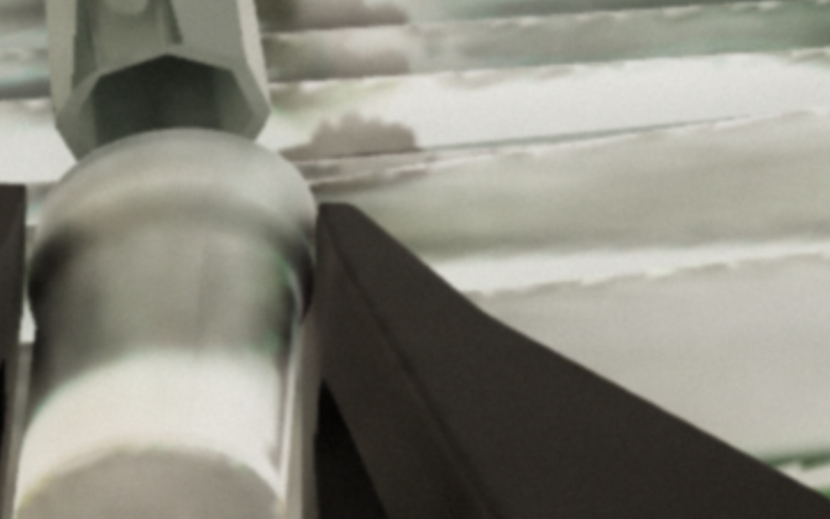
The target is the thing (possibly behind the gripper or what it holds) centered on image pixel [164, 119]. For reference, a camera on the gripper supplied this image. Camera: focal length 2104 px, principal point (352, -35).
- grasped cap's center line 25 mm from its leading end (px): (153, 476)
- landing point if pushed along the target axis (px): (166, 141)
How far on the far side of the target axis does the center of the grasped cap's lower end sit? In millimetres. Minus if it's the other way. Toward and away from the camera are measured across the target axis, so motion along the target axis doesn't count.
3
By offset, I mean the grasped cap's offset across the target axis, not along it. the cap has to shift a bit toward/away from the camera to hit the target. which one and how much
toward, 3 mm
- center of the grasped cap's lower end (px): (177, 222)
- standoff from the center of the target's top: 9 mm
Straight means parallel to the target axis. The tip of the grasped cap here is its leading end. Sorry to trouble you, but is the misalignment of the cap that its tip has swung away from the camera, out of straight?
Yes
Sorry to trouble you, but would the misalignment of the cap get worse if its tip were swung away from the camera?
Yes
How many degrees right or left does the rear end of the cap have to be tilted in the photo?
9° right.
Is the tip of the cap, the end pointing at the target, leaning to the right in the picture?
Yes
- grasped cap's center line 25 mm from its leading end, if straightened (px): (213, 495)
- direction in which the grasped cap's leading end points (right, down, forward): [0.00, -0.60, 0.80]
